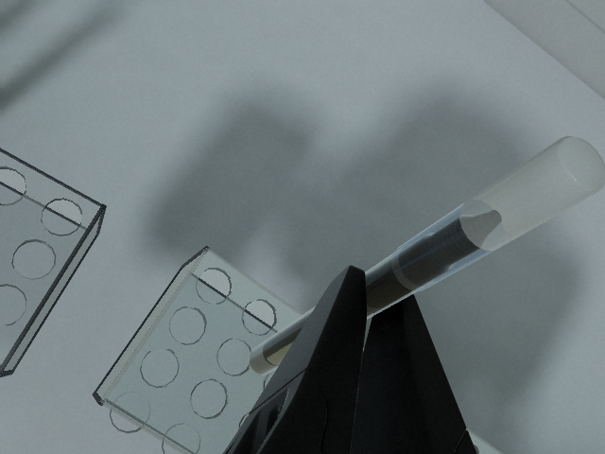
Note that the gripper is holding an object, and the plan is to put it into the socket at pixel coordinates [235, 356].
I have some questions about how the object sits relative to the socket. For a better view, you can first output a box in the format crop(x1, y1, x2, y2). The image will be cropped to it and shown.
crop(190, 290, 320, 420)
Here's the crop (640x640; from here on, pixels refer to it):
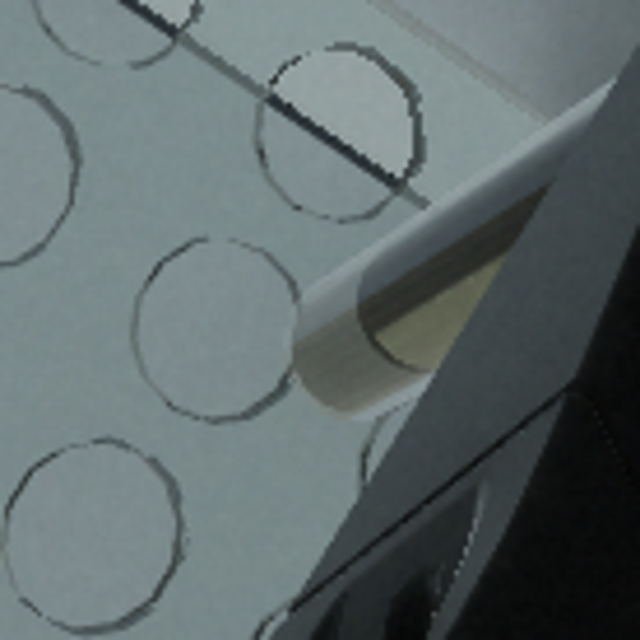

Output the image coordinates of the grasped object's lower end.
[349, 349]

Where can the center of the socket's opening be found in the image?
[222, 328]

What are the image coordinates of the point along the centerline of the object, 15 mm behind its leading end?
[438, 294]

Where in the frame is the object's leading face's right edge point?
[416, 350]

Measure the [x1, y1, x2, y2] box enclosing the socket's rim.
[136, 240, 306, 417]

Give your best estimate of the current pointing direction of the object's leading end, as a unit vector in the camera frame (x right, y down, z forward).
[-0.42, 0.41, 0.81]

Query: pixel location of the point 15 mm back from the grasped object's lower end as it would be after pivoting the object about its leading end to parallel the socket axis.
[417, 348]

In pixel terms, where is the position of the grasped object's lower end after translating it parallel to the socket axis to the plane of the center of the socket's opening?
[327, 349]

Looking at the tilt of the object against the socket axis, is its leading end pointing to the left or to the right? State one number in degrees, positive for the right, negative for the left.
-5.5

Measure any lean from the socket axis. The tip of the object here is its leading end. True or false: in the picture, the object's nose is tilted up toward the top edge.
False

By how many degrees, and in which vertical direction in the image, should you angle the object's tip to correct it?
12.6° up

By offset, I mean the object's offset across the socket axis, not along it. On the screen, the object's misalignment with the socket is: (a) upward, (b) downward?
(b) downward

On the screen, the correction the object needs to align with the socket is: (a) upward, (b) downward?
(a) upward
